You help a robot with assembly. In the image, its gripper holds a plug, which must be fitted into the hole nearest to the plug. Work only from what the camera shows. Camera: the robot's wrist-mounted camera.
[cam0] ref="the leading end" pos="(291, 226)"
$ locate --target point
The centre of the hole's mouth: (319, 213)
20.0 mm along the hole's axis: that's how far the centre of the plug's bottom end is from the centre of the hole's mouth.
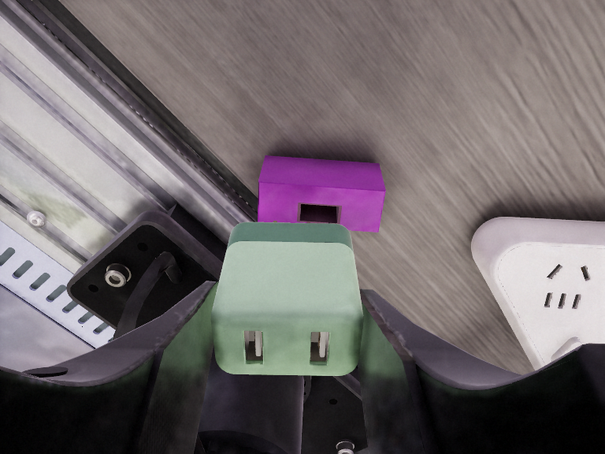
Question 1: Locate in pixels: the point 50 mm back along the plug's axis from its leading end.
(288, 319)
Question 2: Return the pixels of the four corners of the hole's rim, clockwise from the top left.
(300, 203), (339, 206), (337, 223), (299, 220)
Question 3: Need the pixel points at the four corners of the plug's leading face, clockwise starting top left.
(273, 219), (310, 220), (310, 233), (273, 233)
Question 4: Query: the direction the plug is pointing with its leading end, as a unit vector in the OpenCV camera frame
[0.00, -0.54, 0.84]
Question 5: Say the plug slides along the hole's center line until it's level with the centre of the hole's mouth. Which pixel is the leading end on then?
(294, 201)
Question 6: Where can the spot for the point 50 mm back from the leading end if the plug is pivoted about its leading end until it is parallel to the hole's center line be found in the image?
(282, 317)
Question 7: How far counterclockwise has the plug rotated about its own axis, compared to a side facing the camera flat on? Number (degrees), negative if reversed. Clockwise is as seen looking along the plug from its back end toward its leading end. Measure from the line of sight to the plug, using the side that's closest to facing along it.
1
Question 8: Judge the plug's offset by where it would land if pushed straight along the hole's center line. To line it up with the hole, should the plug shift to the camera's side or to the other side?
the other side
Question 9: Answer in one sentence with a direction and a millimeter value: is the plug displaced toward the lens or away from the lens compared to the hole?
It is displaced 5 mm toward the lens.
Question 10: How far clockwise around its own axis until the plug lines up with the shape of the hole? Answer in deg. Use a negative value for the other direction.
2
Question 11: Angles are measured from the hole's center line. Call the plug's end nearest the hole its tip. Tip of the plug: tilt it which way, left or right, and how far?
2° to the right
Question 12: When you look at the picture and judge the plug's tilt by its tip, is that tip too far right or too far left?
The tip is too far left.
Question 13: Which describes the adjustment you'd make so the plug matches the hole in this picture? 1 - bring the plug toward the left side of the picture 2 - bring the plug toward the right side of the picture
2
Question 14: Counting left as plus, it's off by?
11 mm
